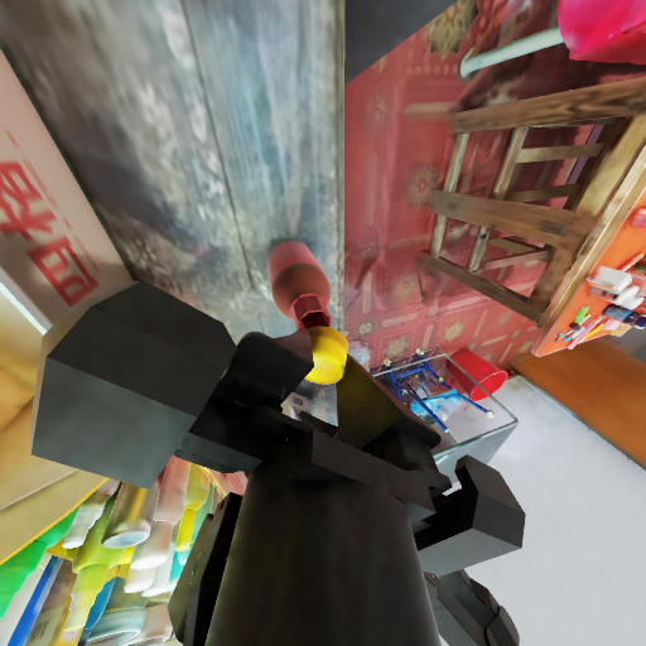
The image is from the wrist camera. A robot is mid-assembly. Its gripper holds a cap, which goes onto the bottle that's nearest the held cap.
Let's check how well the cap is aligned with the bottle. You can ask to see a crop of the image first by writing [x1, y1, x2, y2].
[300, 270, 430, 400]
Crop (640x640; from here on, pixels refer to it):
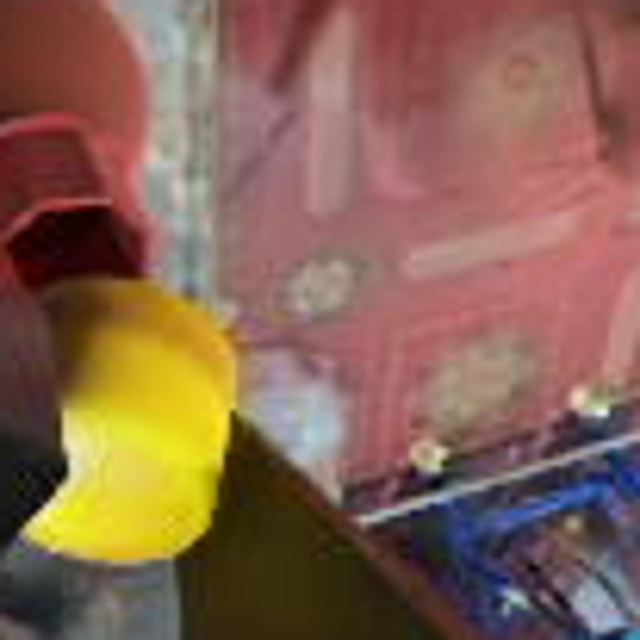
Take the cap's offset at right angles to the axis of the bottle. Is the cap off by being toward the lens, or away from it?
Away from the lens, 3.4 mm.
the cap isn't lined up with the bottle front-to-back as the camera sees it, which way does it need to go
forward, toward the camera
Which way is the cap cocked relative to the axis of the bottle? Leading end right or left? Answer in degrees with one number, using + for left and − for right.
-28
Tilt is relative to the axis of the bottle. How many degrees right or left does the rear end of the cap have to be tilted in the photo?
28° right.
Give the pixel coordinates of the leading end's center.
(122, 348)
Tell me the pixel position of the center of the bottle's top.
(70, 271)
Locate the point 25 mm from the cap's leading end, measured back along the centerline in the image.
(86, 489)
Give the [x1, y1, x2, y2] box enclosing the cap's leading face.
[13, 269, 233, 418]
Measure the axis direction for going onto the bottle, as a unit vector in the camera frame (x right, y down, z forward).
[-0.25, -0.56, 0.79]
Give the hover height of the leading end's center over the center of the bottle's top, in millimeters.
17.7 mm
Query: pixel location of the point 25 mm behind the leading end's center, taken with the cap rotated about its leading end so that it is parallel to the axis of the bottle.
(171, 467)
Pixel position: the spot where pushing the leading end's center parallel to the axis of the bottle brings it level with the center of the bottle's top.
(93, 280)
